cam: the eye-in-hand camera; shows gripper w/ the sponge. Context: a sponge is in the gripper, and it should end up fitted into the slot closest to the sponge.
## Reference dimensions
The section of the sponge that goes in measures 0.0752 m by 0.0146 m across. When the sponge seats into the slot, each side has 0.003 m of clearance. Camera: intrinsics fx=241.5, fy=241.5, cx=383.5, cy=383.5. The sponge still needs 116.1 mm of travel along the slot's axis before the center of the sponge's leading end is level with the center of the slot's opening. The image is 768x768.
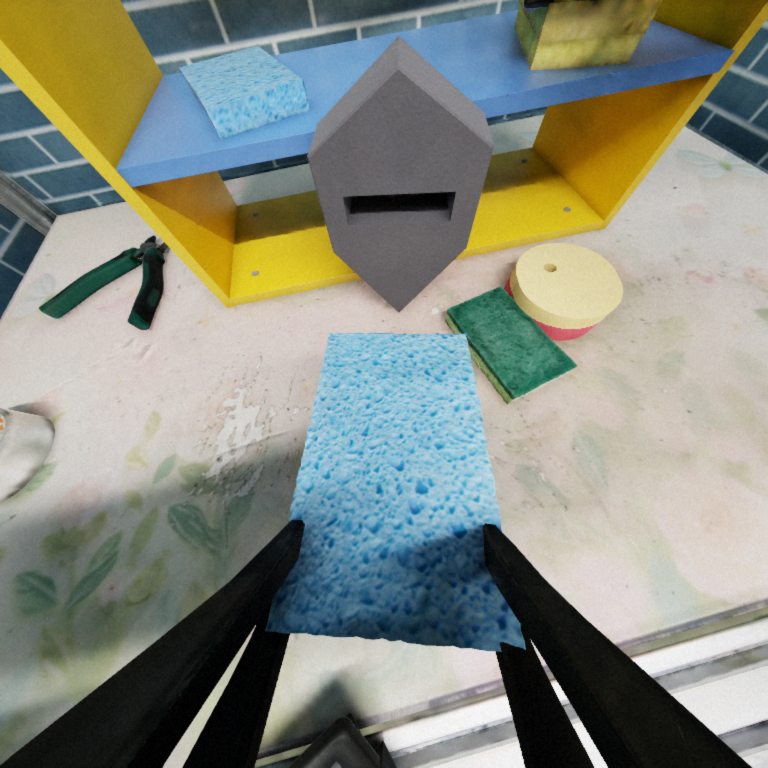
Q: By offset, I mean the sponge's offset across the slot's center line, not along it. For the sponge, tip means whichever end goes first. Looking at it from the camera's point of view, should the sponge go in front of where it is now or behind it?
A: front
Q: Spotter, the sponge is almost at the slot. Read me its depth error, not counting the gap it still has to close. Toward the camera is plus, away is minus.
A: -3.1 mm
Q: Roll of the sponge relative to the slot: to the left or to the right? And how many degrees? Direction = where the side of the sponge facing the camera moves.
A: 1 deg right
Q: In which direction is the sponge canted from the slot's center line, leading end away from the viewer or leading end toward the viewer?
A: Away
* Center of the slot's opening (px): (398, 209)
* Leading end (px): (396, 340)
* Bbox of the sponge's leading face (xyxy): [328, 331, 466, 349]
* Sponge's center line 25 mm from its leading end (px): (395, 377)
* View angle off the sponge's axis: 48 deg
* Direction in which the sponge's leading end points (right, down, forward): [0.04, -0.85, 0.53]
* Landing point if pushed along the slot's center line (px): (398, 213)
